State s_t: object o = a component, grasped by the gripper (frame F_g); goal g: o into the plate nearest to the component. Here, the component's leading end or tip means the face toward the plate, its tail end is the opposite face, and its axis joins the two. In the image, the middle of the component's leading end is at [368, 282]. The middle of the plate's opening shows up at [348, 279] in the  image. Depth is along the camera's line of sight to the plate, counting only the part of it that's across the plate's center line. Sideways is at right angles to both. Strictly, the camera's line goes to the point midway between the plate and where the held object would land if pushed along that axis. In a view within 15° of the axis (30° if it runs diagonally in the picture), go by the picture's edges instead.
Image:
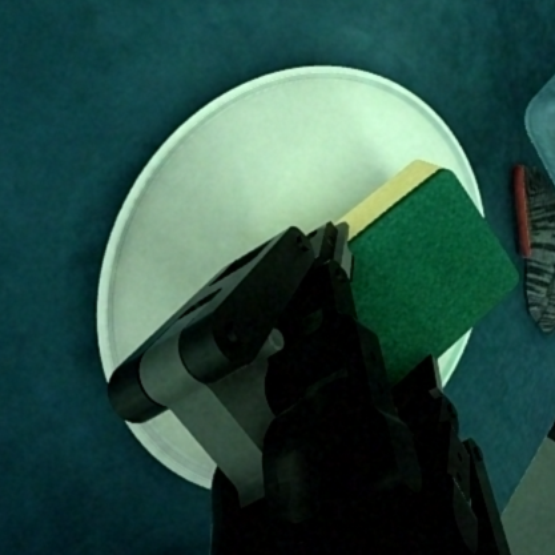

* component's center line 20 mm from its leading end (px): [382, 299]
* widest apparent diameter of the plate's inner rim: 432 px
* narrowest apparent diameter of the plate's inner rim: 355 px
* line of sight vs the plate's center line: 35°
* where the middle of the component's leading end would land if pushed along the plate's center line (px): [346, 274]
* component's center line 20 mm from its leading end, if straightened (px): [395, 293]
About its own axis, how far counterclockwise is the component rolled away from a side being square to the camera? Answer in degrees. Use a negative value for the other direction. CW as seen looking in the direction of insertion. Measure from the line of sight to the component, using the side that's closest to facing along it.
-2
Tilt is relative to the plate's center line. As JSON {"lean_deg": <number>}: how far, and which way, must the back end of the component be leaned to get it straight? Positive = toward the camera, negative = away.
{"lean_deg": -13}
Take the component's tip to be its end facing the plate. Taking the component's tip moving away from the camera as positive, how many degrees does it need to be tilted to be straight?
-13°
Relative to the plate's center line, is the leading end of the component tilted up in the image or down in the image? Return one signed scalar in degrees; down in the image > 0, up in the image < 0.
-12
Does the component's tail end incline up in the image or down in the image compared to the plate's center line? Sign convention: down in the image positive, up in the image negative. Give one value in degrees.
12
